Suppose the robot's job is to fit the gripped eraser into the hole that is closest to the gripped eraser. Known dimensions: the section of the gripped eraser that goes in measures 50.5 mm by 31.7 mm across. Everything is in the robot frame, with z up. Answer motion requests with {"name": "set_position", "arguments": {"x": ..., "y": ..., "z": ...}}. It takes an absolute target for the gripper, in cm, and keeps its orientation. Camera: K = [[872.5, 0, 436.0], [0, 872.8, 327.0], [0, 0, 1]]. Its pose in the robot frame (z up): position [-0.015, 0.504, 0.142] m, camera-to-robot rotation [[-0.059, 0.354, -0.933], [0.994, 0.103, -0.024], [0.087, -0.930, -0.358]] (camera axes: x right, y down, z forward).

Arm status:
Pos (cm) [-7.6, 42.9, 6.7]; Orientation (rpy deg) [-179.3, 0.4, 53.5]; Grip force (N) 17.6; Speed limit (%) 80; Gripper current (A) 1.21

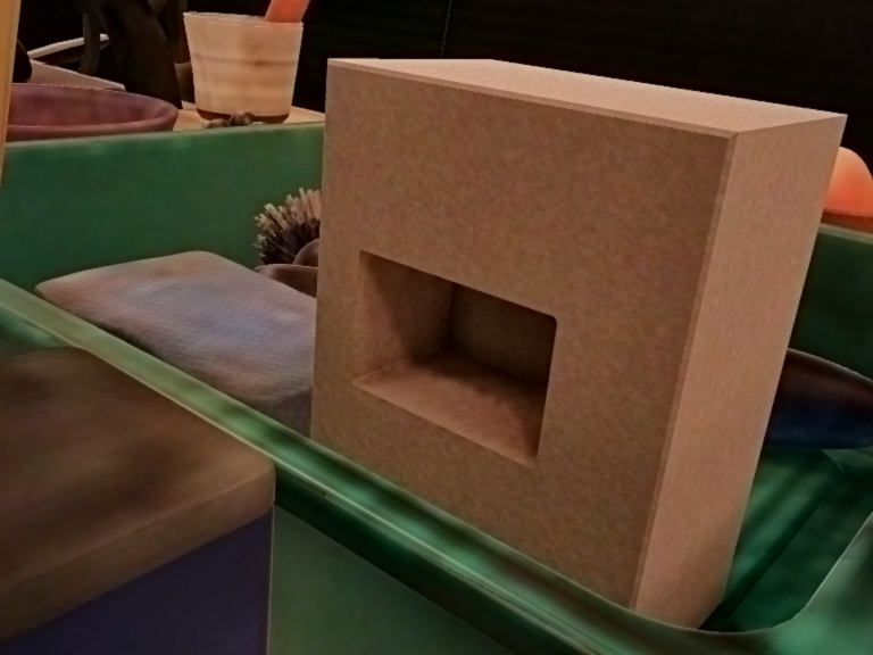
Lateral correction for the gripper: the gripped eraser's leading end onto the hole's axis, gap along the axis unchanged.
{"name": "set_position", "arguments": {"x": -7.8, "y": 42.6, "z": 6.9}}

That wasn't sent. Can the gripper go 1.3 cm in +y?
{"name": "set_position", "arguments": {"x": -7.6, "y": 44.2, "z": 6.7}}

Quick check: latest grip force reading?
17.6 N
